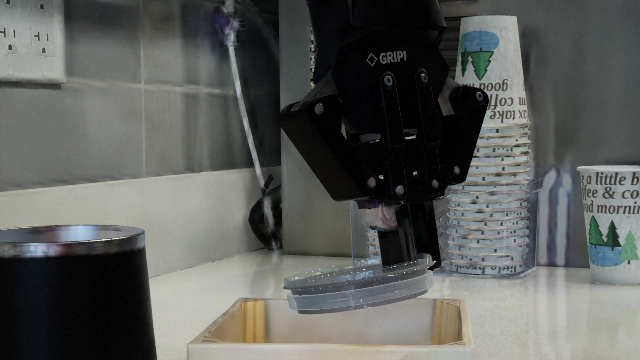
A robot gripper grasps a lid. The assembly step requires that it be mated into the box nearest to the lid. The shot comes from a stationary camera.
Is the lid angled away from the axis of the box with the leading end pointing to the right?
yes
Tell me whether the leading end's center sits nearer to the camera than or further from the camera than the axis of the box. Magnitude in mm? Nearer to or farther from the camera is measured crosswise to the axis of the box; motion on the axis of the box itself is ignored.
Can't tell exactly from this view: probably between 5.0 mm nearer and 7.0 mm further. A closer look or another angle would help.
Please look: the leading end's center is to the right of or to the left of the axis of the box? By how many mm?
right, 11.2 mm
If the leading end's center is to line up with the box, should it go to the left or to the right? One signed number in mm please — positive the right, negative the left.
-11.2
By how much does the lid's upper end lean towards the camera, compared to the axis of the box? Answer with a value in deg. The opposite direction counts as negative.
-4
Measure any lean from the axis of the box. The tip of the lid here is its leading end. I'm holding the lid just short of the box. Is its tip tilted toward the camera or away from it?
Toward the camera.
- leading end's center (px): (362, 301)
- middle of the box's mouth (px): (341, 320)
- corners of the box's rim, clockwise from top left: (196, 343), (245, 299), (460, 301), (464, 347)
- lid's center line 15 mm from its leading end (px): (357, 272)
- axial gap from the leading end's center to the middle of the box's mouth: 10.4 mm
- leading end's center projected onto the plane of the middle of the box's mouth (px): (362, 321)
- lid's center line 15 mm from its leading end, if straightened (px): (362, 272)
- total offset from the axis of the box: 11.5 mm
